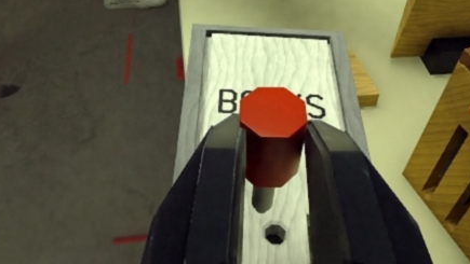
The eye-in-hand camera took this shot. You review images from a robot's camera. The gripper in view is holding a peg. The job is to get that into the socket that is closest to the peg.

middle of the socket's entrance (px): [275, 232]
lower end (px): [261, 209]
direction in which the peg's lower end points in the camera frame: [-0.02, 0.71, 0.70]
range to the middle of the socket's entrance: 18.0 cm
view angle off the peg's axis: 30.2 degrees

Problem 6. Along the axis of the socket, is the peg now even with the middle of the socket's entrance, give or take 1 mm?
no
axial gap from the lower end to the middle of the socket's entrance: 30 mm
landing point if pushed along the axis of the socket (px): [252, 257]

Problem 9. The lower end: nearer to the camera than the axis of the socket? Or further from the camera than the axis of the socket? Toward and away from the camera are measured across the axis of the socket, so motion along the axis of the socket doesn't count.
nearer

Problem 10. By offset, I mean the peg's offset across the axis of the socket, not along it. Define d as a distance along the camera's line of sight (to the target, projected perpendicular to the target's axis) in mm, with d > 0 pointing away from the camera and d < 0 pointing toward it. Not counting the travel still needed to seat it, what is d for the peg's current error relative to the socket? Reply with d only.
-10

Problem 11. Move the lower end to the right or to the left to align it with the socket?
right

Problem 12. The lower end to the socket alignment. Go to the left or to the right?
right

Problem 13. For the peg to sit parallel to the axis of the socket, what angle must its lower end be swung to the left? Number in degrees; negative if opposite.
1.5
